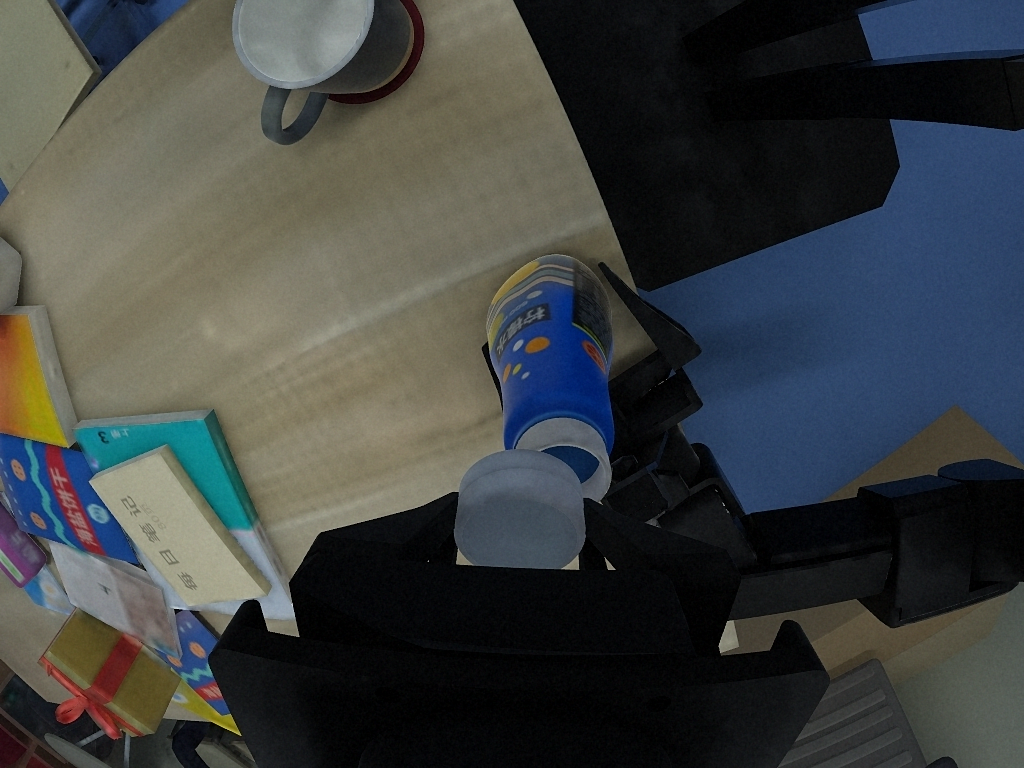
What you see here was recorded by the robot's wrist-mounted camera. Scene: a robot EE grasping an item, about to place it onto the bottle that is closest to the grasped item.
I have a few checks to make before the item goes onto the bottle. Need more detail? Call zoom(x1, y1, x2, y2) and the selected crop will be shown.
zoom(430, 300, 740, 610)
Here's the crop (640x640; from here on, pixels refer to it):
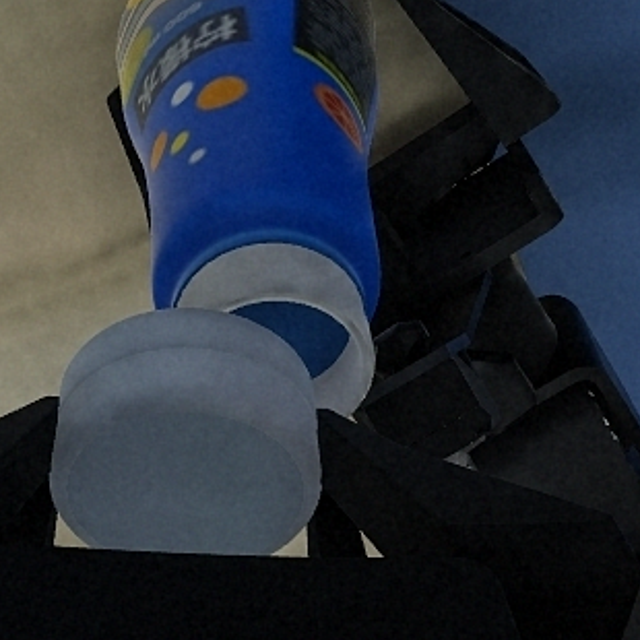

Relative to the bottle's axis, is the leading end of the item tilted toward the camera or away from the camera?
toward

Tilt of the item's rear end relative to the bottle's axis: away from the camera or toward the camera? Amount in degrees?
away, 5 degrees

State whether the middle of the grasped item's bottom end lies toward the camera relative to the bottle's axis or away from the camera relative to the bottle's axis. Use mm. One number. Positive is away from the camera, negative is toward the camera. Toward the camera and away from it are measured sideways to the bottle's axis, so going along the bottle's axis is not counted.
-2.8

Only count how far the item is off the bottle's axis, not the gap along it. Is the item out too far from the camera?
No

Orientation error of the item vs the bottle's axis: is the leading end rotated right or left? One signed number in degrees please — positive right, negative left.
0

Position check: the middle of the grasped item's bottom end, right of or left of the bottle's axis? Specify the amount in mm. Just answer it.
left, 14.5 mm

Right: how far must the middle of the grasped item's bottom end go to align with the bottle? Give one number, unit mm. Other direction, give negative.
14.5

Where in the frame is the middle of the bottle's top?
(273, 374)

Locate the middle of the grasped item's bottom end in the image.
(187, 404)

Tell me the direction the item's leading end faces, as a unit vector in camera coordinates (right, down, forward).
[0.03, -0.51, 0.86]

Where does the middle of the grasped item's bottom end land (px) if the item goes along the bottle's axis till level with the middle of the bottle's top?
(188, 363)
